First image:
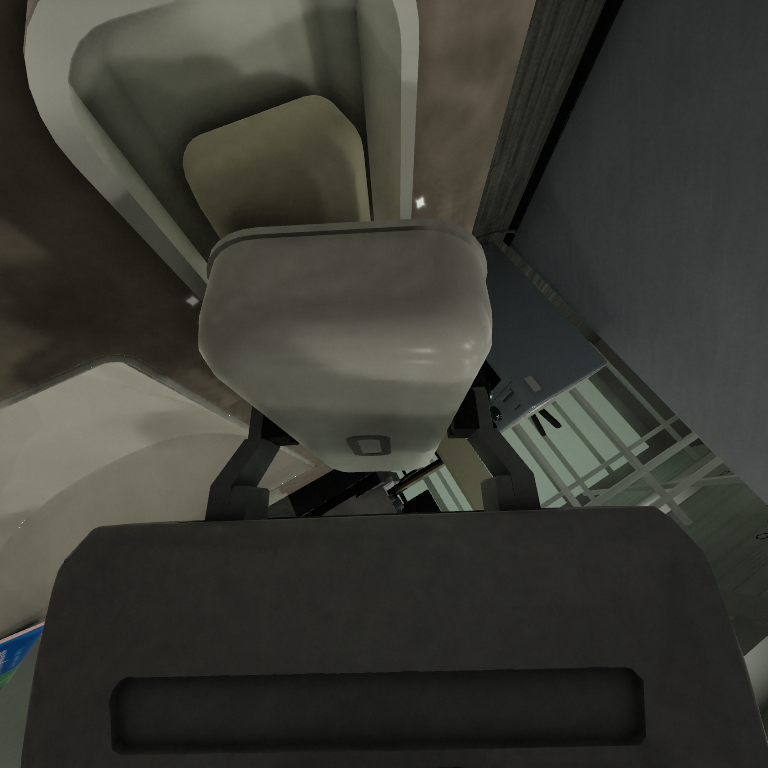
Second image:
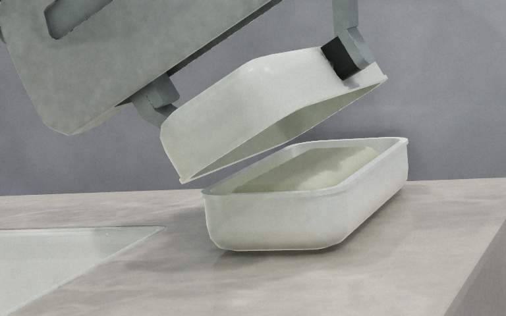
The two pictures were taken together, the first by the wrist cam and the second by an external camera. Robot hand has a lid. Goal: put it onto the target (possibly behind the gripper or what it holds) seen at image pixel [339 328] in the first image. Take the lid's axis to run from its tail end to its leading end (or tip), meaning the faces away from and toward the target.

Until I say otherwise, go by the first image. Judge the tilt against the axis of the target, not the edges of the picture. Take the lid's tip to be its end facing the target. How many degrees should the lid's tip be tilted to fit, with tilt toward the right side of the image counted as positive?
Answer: -27°
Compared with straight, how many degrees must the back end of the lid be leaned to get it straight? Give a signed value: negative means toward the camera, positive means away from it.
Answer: +6°
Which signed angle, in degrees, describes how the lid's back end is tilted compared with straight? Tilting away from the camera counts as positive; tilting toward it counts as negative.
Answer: -6°
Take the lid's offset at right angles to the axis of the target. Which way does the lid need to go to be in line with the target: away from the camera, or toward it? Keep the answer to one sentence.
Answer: It needs to go toward the camera.
